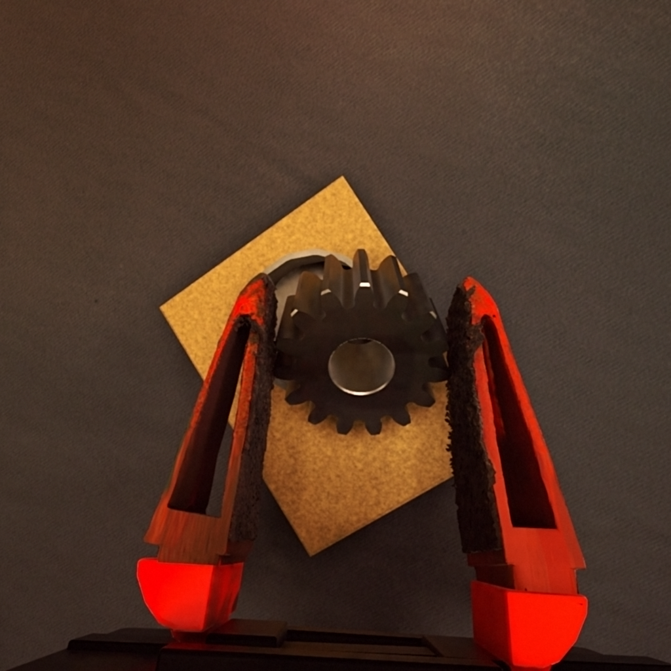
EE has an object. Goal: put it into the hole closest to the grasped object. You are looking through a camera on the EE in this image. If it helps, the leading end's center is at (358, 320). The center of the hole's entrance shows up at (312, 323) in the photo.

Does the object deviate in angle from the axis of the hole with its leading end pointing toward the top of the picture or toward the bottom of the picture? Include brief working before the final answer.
Leading end at (358, 320)
20 mm back along its center line: (360, 356)
If it were straight, that would be at (348, 319)
The difference has a component of 36.6 px toward the bottom of the picture
At about 4.08 px/mm, that's 36.6 / 4.08 = 9.0 mm
Its rear end leans asin(9.0 / 20) = 27° that way, so its leading end points toward the top of the picture
Final answer: up

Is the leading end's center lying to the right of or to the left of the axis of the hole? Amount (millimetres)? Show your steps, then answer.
Leading end at (358, 320), hole at (312, 323)
Gap along the axis ≈ 13.2 mm
Pushed straight in, it lands at (363, 320)
Its miss has a component of 51.4 px right
Scale that way ≈ 3.11 px/mm
Offset = 51.4 / 3.11 = 16.5 mm
Final answer: right, 16.5 mm

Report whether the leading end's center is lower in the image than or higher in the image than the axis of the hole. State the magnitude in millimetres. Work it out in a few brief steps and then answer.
Leading end at (358, 320), hole at (312, 323)
Gap along the axis ≈ 13.2 mm
Pushed straight in, it lands at (363, 320)
Its miss has a component of 2.5 px toward the top of the picture
Scale that way ≈ 3.16 px/mm
Offset = 2.5 / 3.16 = 0.8 mm
Final answer: higher, 0.8 mm
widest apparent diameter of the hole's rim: 136 px
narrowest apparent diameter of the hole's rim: 131 px
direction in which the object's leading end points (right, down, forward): [0.02, -0.47, 0.88]
